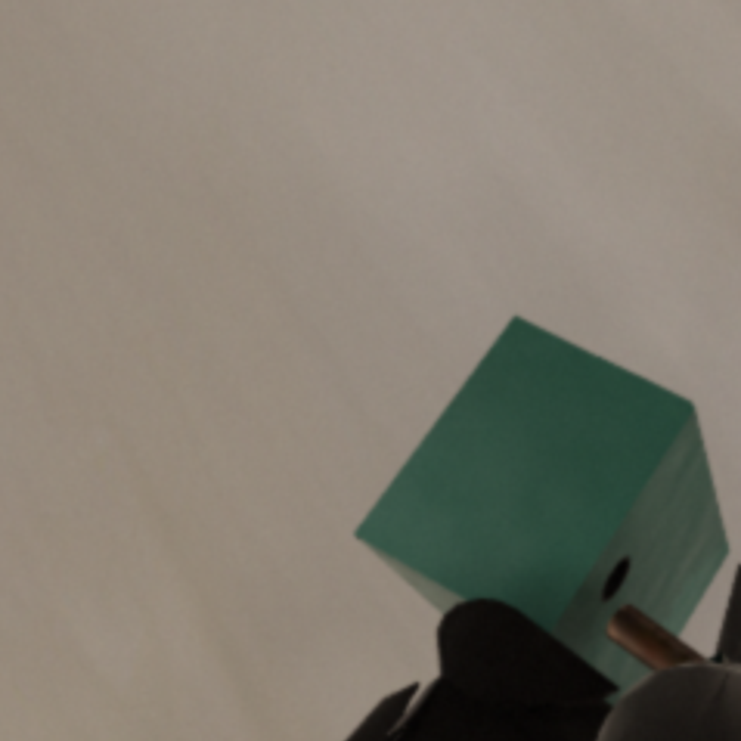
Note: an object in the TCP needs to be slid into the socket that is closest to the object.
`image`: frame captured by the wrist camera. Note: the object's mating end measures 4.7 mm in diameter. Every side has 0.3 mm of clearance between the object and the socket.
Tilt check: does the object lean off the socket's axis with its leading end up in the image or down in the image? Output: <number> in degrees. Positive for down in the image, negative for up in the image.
-6
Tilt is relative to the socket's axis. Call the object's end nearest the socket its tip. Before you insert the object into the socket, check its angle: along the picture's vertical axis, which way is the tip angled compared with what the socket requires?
Up
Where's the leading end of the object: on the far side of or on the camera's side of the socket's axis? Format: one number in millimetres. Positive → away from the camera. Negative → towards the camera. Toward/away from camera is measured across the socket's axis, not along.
-0.8
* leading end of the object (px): [616, 618]
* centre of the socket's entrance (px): [616, 579]
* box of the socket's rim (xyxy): [603, 558, 628, 599]
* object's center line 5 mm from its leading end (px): [649, 642]
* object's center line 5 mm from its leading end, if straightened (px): [651, 638]
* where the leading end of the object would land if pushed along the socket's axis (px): [597, 607]
